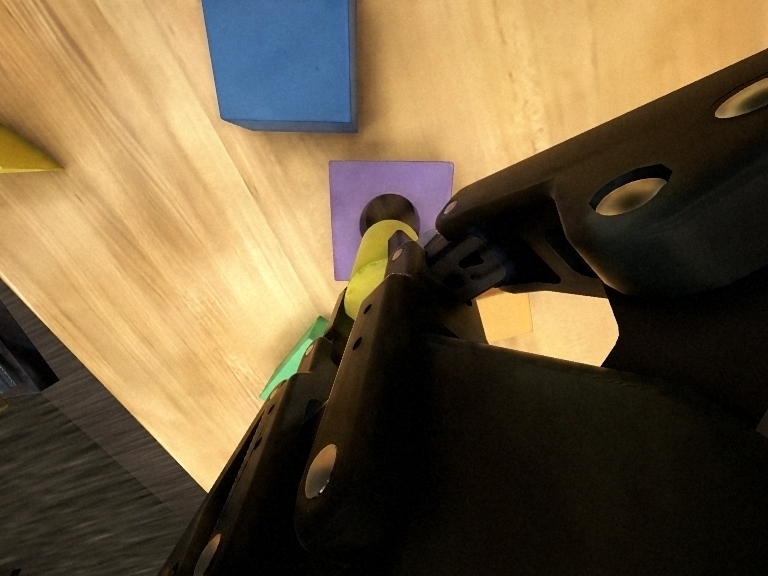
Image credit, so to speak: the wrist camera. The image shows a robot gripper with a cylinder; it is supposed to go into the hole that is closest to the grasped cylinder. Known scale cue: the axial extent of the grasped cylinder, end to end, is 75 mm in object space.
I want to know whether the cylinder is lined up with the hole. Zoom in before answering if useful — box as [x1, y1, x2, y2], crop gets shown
[310, 130, 480, 300]
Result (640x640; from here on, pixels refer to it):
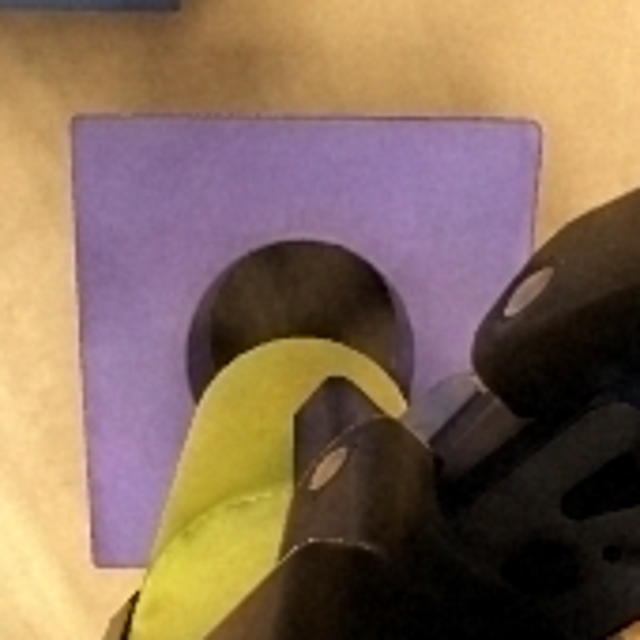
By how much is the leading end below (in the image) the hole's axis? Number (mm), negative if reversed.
14.1
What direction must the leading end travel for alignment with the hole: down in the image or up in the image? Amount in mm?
14.1 mm up
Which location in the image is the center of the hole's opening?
(301,361)
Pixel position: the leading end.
(302,450)
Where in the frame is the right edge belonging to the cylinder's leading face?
(415,451)
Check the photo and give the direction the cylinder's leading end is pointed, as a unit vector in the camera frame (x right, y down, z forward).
[0.02, -0.42, 0.91]
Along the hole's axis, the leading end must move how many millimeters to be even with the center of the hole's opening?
Unclear when looking along the axis: about 1 to 20 mm. A side view would settle it.
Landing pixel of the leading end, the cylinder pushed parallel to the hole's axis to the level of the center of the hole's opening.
(301,443)
